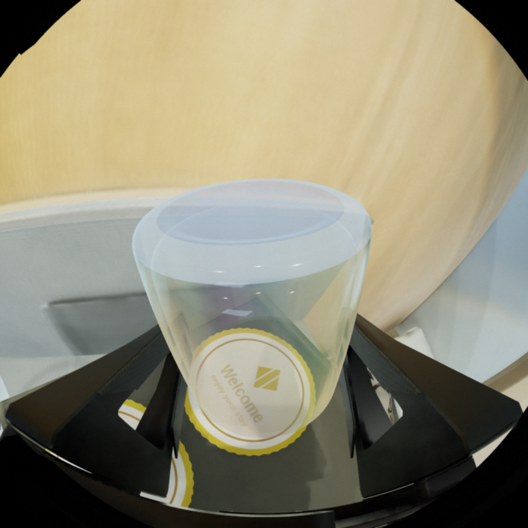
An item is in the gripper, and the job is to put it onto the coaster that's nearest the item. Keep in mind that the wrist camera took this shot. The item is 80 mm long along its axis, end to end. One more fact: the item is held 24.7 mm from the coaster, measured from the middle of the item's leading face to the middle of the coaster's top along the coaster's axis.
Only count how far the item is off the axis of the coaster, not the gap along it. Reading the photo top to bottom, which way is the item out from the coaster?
Toward the top

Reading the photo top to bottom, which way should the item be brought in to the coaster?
Toward the bottom

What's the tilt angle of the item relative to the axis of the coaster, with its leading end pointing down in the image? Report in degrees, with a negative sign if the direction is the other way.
11

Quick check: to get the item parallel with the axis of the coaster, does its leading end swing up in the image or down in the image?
Up

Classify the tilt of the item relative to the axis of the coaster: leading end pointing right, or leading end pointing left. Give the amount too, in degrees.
Right, 19 degrees

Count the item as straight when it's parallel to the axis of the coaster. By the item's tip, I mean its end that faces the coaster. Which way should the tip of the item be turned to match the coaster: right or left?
Left

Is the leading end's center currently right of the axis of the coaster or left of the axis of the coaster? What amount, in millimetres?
Left, 1 mm

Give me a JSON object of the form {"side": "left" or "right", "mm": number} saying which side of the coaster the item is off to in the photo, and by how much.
{"side": "left", "mm": 1}
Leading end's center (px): (263, 368)
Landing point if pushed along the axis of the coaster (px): (251, 382)
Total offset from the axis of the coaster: 3 mm
